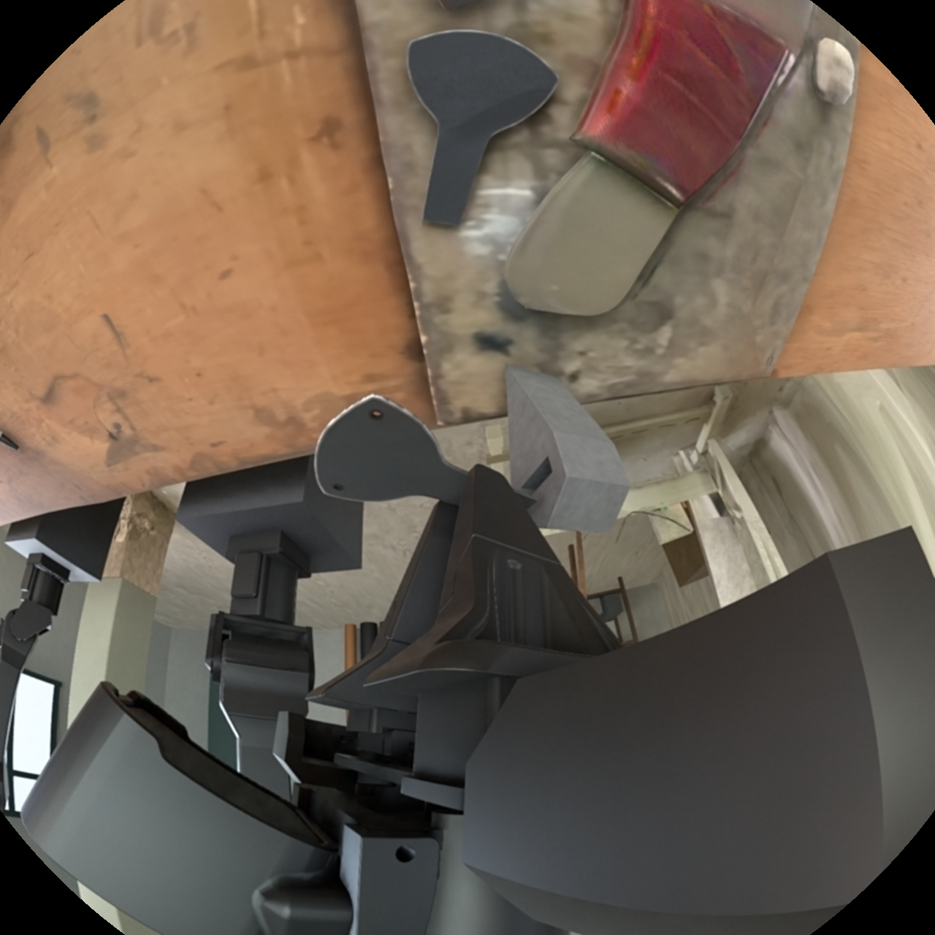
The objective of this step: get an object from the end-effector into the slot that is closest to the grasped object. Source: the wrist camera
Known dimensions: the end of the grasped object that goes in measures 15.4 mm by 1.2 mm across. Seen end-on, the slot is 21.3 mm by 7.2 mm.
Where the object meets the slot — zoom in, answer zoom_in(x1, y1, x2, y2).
zoom_in(350, 390, 580, 620)
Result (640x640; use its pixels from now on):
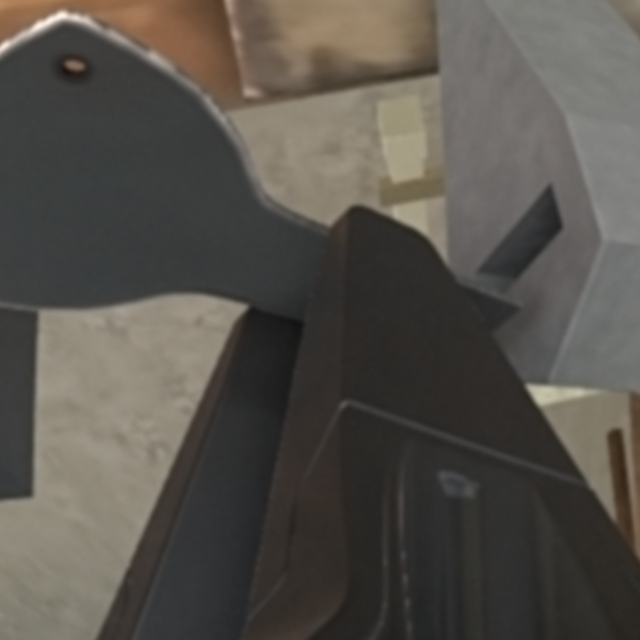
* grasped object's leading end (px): (490, 332)
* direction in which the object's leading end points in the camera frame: [0.87, 0.30, 0.40]
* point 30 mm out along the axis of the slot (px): (304, 220)
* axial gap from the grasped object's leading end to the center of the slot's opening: 5.0 mm
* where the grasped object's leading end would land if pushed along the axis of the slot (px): (523, 335)
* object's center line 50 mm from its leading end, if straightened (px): (95, 285)
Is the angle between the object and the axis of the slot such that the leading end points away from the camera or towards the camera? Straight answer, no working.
away
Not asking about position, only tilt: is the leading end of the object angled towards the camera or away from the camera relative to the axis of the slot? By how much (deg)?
away, 4°
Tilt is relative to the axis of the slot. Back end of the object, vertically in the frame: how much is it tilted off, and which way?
9°, up
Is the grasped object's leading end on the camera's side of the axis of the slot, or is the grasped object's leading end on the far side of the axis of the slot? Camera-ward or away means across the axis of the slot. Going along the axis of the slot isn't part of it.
camera's side
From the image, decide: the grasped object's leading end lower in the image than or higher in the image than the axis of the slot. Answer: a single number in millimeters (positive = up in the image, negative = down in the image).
-10.7
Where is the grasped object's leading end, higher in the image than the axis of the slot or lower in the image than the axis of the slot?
lower
